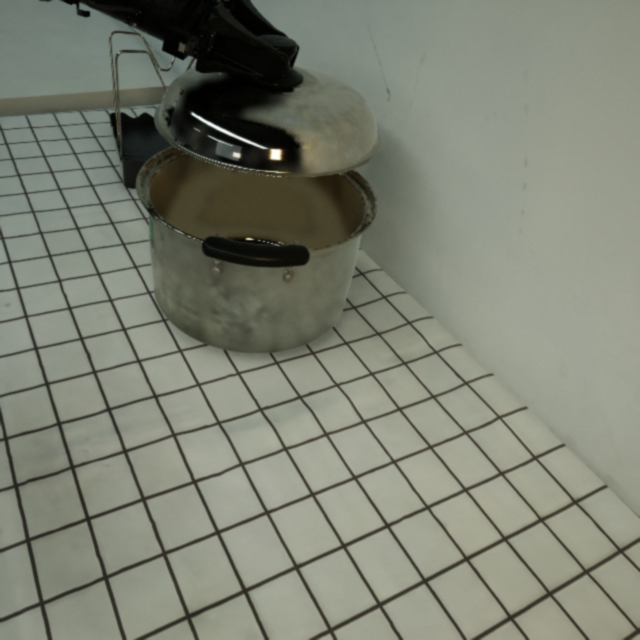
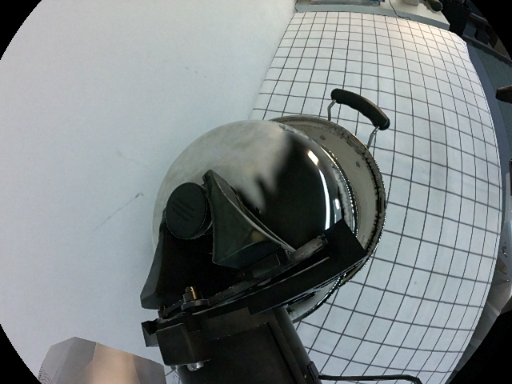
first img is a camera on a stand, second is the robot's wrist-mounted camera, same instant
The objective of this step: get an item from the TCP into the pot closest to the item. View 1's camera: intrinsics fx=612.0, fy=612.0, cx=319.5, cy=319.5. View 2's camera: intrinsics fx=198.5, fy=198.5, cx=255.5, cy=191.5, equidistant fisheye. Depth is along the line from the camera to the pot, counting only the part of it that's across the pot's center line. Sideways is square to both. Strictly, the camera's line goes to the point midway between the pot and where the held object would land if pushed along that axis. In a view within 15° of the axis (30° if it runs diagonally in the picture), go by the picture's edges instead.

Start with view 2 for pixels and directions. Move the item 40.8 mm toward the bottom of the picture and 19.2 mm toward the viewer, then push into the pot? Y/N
No. That move goes the wrong way. Move the item 40.8 mm toward the top of the picture and 19.2 mm toward the viewer. Then guide it straight in.
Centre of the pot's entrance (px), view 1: (260, 186)
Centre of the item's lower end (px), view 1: (270, 125)
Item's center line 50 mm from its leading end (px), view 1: (274, 71)
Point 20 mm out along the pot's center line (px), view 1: (262, 166)
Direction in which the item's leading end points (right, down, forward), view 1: [-0.13, 0.77, 0.63]
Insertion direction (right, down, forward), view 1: [-0.14, 0.77, 0.63]
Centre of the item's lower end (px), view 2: (238, 221)
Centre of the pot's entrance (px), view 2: (284, 200)
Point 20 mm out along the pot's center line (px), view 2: (280, 196)
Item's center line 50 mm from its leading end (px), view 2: (207, 214)
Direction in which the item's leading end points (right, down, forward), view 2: [0.37, 0.24, 0.90]
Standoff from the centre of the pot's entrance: 42.4 mm
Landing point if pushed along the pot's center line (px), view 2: (254, 225)
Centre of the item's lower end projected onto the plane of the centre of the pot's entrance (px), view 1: (266, 165)
